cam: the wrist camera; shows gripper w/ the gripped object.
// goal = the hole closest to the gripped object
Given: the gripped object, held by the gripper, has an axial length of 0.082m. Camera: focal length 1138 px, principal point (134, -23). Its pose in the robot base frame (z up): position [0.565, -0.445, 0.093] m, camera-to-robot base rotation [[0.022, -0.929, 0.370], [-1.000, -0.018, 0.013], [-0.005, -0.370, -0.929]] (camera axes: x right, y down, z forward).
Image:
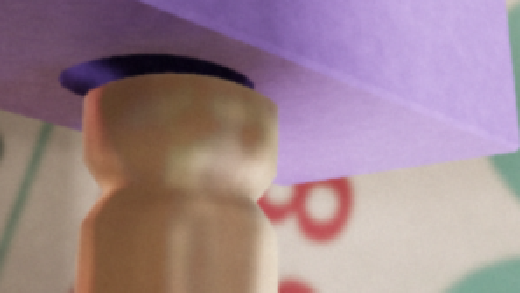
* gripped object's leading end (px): (182, 99)
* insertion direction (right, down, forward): [0.02, -0.93, 0.37]
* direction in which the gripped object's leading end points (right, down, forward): [0.04, -0.93, 0.37]
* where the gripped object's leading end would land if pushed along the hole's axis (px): (182, 75)
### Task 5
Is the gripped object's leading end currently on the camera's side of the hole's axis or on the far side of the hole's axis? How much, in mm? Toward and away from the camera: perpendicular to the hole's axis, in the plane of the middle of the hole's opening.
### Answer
camera's side, 2.7 mm
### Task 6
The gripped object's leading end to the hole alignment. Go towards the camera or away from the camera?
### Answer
away
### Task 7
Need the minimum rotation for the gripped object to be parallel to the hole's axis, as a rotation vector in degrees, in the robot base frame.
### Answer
[0, 0, 1]
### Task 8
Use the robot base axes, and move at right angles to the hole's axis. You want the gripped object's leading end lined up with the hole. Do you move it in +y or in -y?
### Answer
+y
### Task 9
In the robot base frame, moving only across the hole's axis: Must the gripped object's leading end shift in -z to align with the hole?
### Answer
yes
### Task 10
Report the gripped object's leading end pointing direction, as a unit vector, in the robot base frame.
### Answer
[1.00, -0.02, 0.00]
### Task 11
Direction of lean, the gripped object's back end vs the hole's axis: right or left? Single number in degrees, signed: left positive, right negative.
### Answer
1
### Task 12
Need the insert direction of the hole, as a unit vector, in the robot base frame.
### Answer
[1.00, 0.00, 0.00]
